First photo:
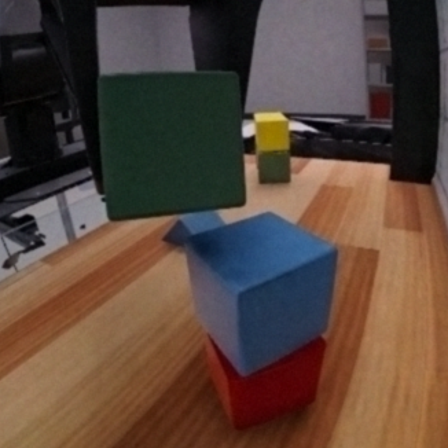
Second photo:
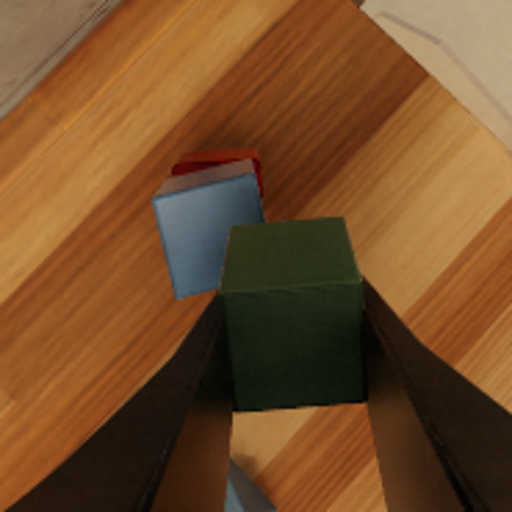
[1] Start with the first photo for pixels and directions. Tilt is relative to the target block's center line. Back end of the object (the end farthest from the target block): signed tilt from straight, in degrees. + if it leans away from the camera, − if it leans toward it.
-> 13°
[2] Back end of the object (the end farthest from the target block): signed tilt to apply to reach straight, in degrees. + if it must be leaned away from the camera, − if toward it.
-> -13°
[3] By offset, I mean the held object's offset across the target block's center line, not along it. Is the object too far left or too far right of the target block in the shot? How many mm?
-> Left, 20.9 mm
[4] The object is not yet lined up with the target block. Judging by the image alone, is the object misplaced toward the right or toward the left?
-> Toward the left
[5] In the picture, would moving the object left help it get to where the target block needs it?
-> No
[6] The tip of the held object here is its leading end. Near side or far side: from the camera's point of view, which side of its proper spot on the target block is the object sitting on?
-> Far side
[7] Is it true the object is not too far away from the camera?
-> No
